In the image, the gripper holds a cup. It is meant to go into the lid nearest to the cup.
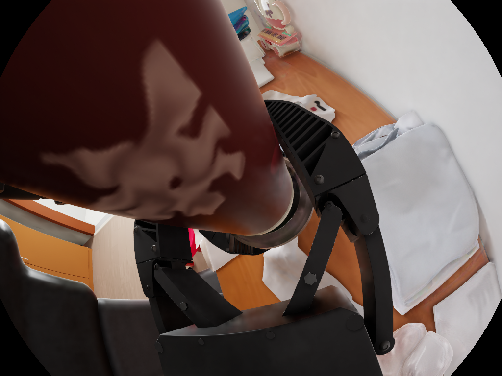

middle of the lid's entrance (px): [261, 195]
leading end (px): [254, 196]
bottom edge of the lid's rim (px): [262, 234]
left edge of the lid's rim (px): [227, 201]
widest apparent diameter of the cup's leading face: 78 px
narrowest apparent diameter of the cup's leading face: 70 px
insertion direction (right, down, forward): [0.41, 0.38, 0.83]
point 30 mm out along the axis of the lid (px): [246, 181]
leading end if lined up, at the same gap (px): [254, 189]
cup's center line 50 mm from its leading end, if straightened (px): [220, 167]
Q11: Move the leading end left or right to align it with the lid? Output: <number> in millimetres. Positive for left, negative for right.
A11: 0
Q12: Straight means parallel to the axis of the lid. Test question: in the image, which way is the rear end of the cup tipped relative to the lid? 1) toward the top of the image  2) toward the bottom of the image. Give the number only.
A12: 2
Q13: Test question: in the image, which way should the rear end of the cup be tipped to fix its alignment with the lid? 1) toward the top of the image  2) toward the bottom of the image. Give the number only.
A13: 1
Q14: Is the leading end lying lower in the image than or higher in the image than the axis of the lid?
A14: lower
